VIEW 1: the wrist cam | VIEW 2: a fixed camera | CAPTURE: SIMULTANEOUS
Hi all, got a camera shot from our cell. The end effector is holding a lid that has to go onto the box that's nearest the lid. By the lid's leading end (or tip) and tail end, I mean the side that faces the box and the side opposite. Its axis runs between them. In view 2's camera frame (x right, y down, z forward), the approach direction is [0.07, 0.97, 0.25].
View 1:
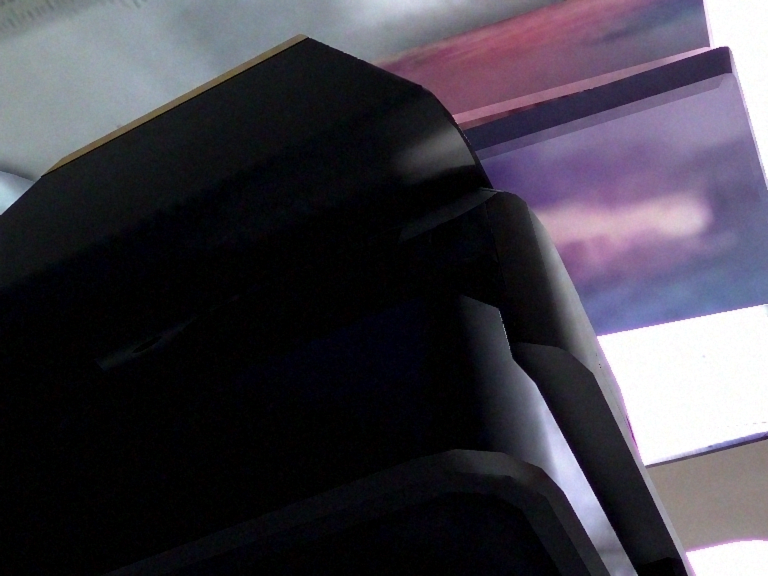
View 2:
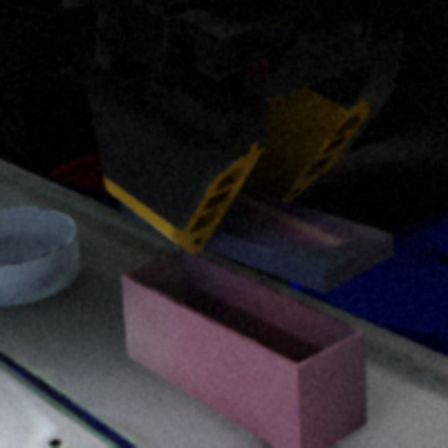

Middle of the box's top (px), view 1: (459, 198)
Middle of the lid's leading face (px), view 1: (435, 249)
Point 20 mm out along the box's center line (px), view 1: (442, 266)
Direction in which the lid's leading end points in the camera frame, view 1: [0.22, -0.65, 0.73]
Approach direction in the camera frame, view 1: [0.21, -0.65, 0.73]
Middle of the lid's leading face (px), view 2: (249, 235)
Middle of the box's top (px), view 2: (234, 301)
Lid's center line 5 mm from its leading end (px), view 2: (248, 222)
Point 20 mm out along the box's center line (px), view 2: (232, 250)
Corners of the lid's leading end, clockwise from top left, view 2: (121, 217), (189, 189), (394, 254), (325, 293)
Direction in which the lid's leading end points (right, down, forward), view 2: [0.08, 0.97, 0.24]
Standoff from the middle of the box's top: 24.3 mm
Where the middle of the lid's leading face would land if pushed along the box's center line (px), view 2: (252, 296)
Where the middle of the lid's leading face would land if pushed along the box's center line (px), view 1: (457, 166)
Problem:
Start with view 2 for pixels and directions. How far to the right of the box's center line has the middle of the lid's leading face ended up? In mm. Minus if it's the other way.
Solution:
6.3
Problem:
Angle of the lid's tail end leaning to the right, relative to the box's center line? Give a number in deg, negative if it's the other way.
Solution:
-1
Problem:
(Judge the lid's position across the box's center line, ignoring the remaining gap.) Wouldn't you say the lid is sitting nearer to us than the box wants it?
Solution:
No
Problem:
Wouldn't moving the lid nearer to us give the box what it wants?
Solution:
Yes
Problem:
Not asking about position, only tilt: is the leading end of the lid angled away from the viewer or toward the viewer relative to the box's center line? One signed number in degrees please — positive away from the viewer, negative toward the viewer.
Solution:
-1
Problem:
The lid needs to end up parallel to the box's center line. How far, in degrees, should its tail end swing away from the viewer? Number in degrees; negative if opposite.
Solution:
-1
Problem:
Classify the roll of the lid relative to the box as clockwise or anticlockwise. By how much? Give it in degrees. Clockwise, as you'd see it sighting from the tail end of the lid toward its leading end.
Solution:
4 degrees anticlockwise
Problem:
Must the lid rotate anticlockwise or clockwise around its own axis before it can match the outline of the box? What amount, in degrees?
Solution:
4 degrees clockwise
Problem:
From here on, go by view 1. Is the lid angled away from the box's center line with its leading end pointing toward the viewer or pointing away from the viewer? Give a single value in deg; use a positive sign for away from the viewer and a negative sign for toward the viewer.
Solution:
0
